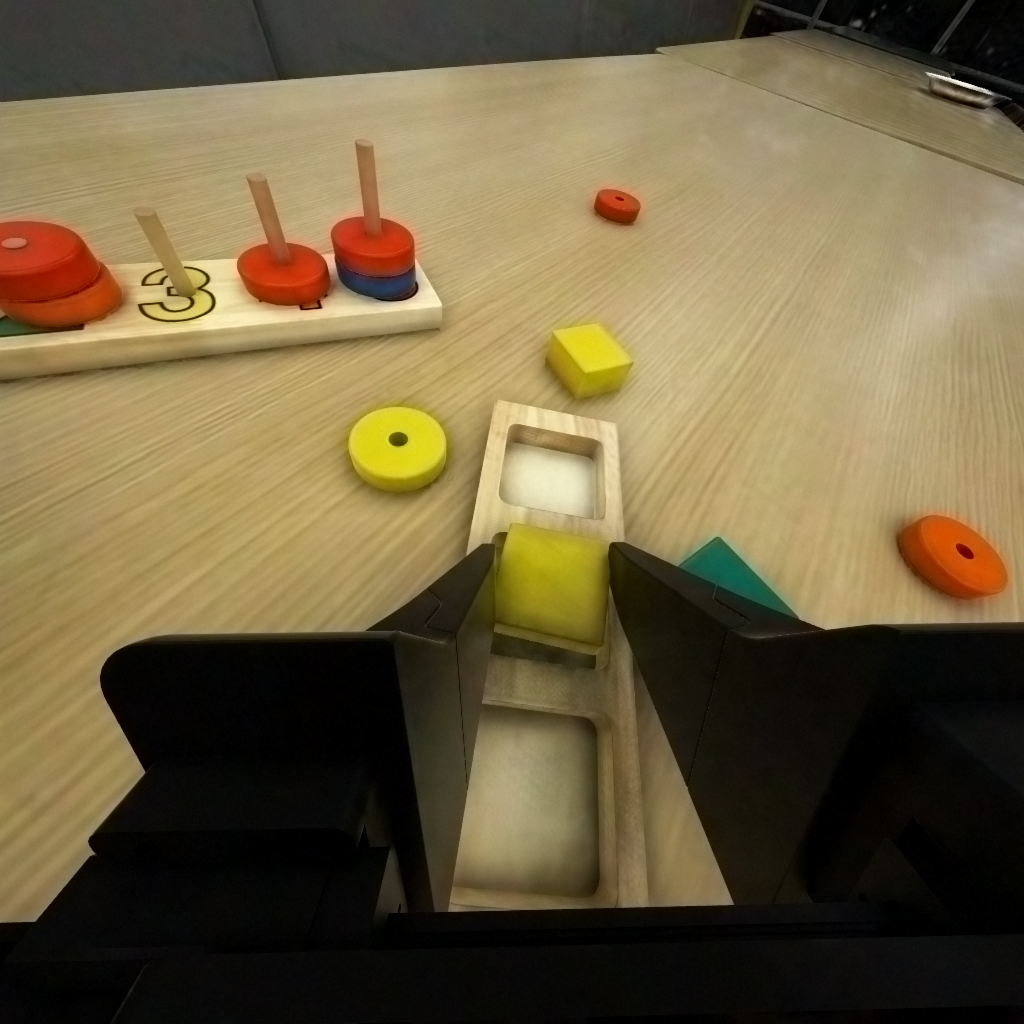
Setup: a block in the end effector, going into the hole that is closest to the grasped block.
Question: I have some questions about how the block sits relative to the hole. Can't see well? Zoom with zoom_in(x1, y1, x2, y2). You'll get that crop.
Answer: zoom_in(430, 470, 660, 700)
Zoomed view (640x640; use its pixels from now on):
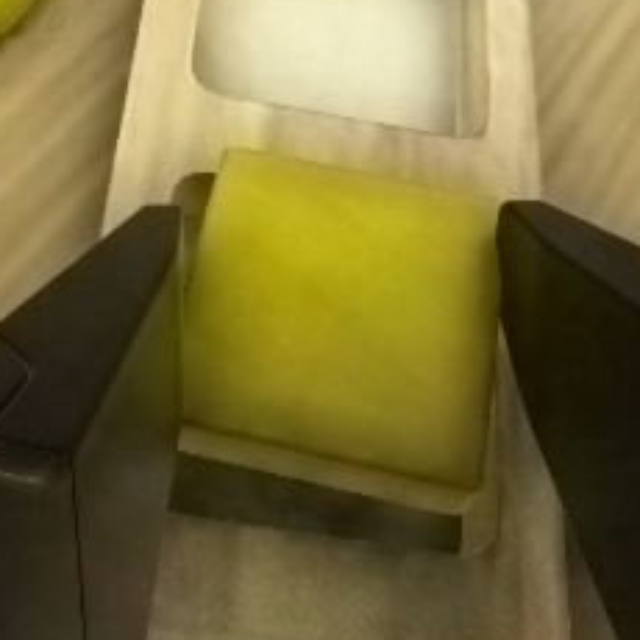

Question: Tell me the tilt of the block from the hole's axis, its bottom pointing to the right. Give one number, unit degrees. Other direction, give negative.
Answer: 9

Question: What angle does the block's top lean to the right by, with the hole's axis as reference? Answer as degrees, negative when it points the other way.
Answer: -9

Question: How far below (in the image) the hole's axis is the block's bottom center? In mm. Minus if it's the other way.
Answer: 0.0

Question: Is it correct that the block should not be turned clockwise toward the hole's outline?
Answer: Yes

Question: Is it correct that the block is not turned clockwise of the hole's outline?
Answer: No

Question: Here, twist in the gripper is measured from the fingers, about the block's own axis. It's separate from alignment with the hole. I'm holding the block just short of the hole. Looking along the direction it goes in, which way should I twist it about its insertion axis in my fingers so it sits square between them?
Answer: Counterclockwise

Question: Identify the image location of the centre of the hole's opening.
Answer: (326, 348)

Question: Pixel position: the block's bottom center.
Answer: (332, 339)

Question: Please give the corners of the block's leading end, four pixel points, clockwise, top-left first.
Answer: (224, 188), (491, 243), (461, 520), (154, 447)

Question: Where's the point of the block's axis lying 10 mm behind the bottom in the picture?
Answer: (341, 302)

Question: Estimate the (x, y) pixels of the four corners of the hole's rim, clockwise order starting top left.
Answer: (174, 165), (492, 221), (503, 562), (121, 506)

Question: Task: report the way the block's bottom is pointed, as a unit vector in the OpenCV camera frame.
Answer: [-0.01, 0.55, 0.83]

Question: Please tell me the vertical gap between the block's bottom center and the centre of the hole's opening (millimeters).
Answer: 3.1 mm

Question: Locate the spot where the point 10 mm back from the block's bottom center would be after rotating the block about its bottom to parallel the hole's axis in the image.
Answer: (356, 306)

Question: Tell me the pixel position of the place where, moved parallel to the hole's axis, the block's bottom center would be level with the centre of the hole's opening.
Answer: (325, 348)
